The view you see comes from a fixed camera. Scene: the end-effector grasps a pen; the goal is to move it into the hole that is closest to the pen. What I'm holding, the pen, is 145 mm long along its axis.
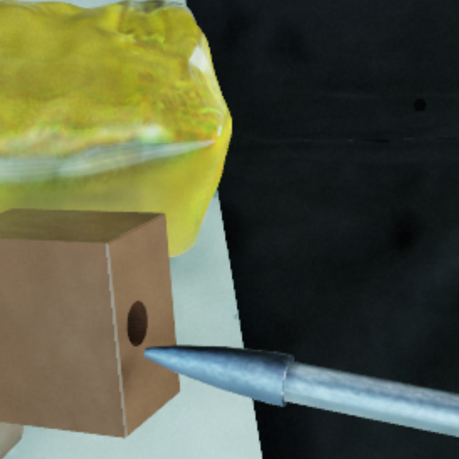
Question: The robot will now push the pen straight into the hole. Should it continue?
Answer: No. Tilt the pen's back end 6° toward the top of the picture and 8° to the near side, pivoting on its leading end. Move the pen 5.6 mm toward the top of the picture and 0.6 mm to the far side. Then guide it straight in.
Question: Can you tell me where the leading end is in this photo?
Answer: (145, 352)
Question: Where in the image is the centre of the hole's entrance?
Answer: (137, 323)
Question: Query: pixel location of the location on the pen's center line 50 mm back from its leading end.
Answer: (394, 401)
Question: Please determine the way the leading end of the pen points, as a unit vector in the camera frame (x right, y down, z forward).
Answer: [-0.93, -0.17, 0.32]
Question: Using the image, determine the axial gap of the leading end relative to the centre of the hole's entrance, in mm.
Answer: 2.8 mm
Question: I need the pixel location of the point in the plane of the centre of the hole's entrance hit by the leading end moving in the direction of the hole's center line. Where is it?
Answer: (133, 351)
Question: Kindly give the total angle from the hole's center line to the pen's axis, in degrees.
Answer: 10°
